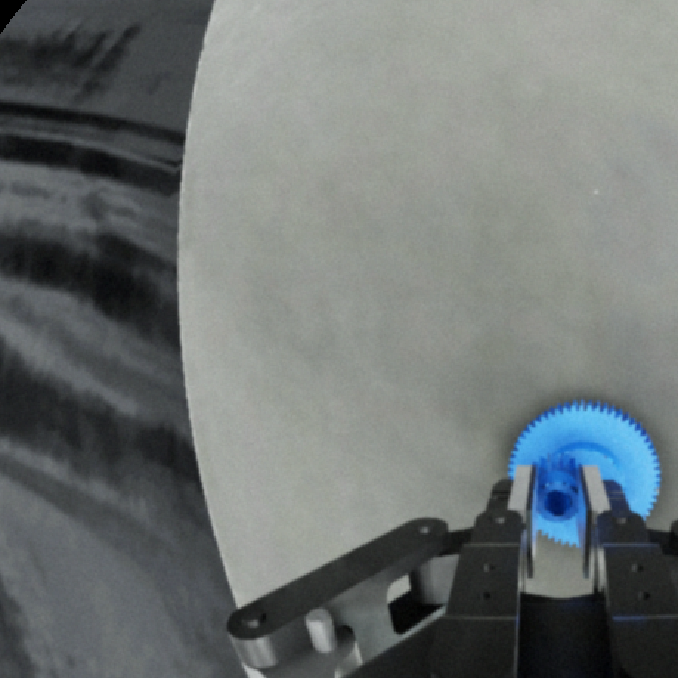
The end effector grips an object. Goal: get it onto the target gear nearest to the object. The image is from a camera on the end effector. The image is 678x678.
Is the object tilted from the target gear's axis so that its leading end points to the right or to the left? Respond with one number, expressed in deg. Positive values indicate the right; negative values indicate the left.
-7
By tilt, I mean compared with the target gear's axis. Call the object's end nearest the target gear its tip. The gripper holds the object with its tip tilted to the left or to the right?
The tip is tilted to the left.
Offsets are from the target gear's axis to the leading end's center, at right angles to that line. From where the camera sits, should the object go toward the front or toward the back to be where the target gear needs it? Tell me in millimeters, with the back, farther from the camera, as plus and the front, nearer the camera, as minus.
+3.5 mm
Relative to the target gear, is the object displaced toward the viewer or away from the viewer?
Toward the viewer
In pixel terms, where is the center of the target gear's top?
(582, 490)
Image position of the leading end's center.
(556, 479)
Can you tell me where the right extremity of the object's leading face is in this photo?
(584, 483)
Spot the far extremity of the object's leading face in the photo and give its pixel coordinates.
(551, 505)
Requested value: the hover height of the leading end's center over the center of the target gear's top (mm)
2.6
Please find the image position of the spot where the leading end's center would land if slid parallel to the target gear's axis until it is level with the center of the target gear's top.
(556, 477)
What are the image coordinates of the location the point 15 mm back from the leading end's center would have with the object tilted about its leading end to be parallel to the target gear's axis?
(551, 495)
